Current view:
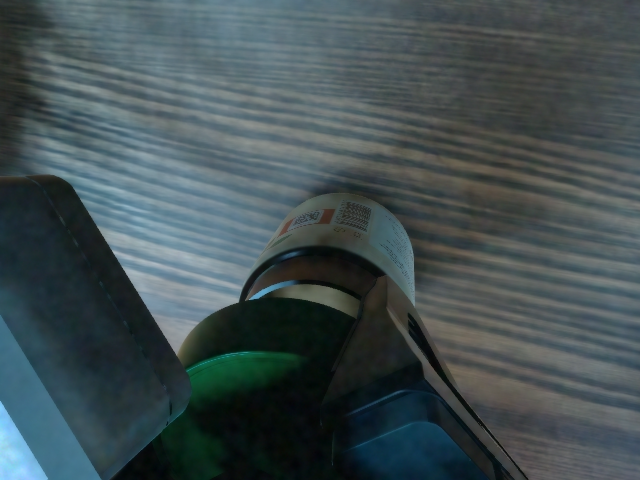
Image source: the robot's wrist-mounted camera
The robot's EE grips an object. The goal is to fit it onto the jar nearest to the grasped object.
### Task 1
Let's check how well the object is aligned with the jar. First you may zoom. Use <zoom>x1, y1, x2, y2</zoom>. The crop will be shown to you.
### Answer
<zoom>80, 130, 430, 480</zoom>
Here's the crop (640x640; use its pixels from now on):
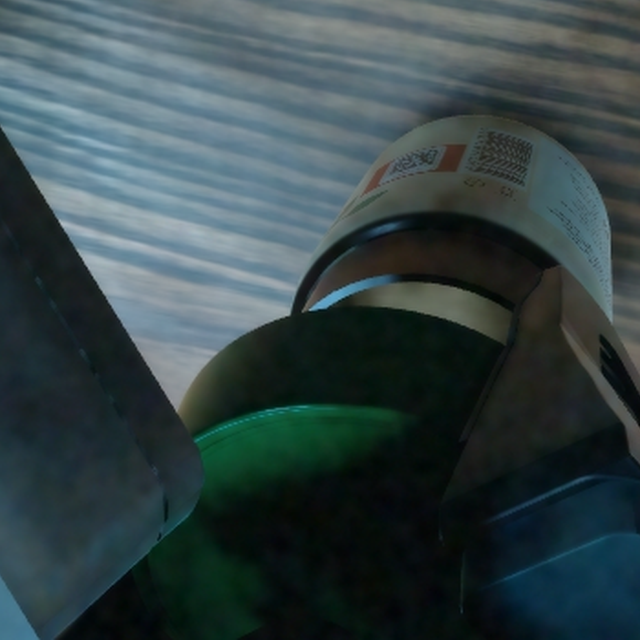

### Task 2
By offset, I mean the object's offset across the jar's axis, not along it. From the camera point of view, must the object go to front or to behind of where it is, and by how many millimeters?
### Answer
To behind, 6.4 mm

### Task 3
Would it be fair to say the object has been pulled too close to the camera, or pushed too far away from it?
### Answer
pulled

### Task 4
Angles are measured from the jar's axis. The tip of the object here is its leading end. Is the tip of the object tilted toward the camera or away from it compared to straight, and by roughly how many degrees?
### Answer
Toward the camera, 4°

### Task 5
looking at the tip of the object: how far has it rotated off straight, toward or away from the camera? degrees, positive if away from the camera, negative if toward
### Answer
-4°

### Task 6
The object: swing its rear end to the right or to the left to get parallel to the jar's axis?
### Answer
Left

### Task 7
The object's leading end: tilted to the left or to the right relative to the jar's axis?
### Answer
Left
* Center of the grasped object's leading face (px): [383, 483]
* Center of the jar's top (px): [426, 416]
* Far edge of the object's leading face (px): [339, 618]
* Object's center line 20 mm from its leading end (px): [361, 587]
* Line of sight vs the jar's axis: 37°

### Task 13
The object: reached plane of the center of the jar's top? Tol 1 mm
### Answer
No
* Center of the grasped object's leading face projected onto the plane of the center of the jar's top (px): [417, 383]
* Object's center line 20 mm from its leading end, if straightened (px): [351, 576]
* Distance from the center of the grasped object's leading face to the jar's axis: 7.3 mm
